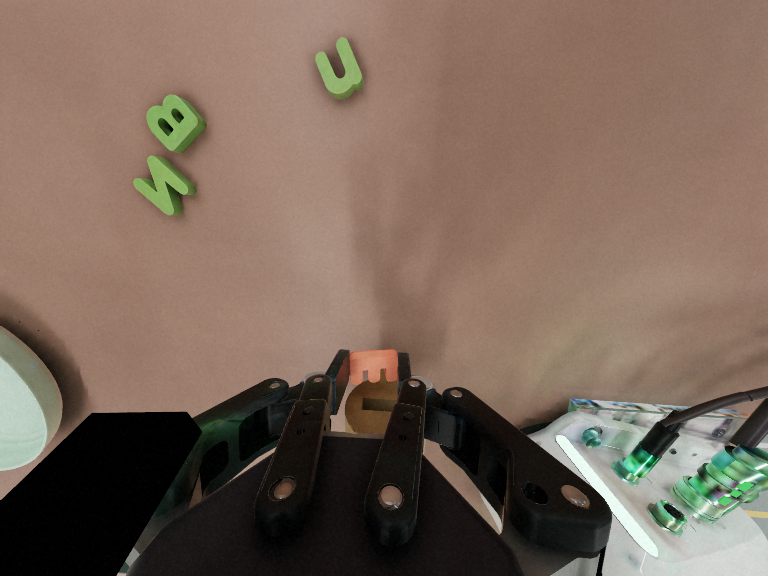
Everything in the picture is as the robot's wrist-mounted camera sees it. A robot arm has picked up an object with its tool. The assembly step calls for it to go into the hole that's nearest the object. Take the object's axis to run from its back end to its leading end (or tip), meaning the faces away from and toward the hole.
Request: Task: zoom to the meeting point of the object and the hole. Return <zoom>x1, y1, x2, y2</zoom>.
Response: <zoom>300, 330, 440, 470</zoom>
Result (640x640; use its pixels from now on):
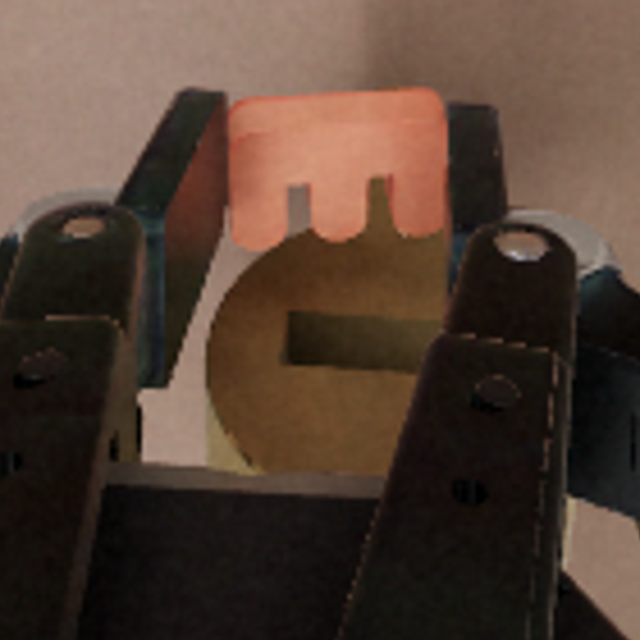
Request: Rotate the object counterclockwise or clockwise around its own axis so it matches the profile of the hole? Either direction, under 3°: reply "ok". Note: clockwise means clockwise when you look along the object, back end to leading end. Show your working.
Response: Across its leading end, its midline runs from (235, 233) to (435, 218)
Matched to the hole, that would run from (236, 219) to (437, 231)
So it's rolled about 11° counterclockwise
Answer: Clockwise
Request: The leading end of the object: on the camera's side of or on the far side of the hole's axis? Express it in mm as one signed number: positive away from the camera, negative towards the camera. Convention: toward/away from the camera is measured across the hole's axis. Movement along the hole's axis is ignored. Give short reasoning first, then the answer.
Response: Leading end at (336, 225), hole at (399, 344)
Gap along the axis ≈ 12.6 mm
Pushed straight in, it lands at (333, 293)
Its miss has a component of 46.3 px away from the camera
Scale that way ≈ 5.24 px/mm
Offset = 46.3 / 5.24 = 8.8 mm
Answer: 8.8
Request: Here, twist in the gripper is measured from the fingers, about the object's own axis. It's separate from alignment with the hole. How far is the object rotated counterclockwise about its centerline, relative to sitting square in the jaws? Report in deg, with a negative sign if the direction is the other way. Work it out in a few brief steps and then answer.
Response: Across its leading end, its midline runs from (235, 233) to (435, 218)
Square in the fingers, that would run from (236, 219) to (437, 232)
So it's rolled about 11° counterclockwise
Answer: 11
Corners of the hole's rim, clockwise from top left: (287, 310), (513, 326), (519, 380), (279, 364)
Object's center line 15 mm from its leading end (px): (340, 141)
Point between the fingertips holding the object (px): (343, 166)
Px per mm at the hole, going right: 6.9
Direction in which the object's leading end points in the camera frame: [-0.05, 0.94, 0.34]
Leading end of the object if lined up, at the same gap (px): (405, 274)
